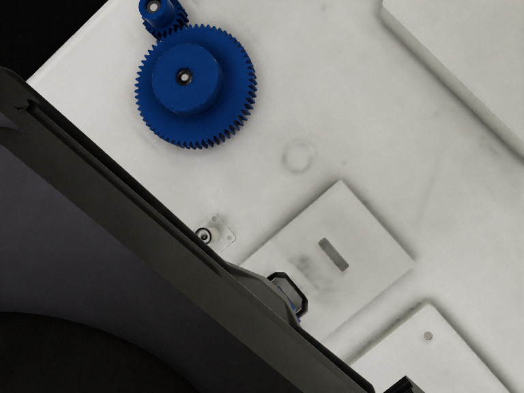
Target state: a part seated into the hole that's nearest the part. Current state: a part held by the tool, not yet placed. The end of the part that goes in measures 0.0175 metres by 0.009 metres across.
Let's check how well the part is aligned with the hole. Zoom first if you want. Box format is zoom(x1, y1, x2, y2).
zoom(230, 260, 330, 360)
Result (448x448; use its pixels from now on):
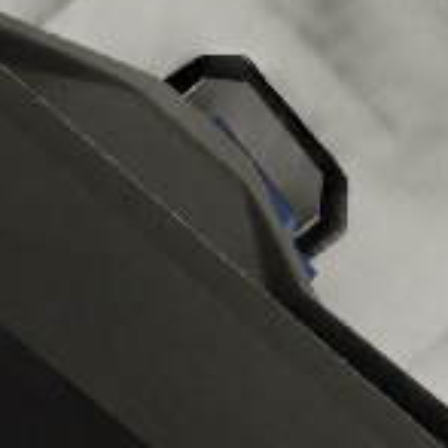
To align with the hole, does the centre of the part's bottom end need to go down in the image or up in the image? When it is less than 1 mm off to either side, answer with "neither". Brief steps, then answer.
Leading end at [221, 192], hole at [248, 158]
Gap along the axis ≈ 20.7 mm
Pushed straight in, it lands at [253, 160]
Its miss has a component of 1.4 px down in the image
Scale that way ≈ 9.87 px/mm
Offset = 1.4 / 9.87 = 0.1 mm
So: neither
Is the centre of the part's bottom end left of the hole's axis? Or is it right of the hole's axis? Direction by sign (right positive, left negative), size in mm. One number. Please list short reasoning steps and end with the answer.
Leading end at [221, 192], hole at [248, 158]
Gap along the axis ≈ 20.7 mm
Pushed straight in, it lands at [253, 160]
Its miss has a component of 5.4 px right
Scale that way ≈ 9.63 px/mm
Offset = 5.4 / 9.63 = 0.6 mm
So: 0.6
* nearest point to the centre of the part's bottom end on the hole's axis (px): [215, 190]
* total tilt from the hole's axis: 6°
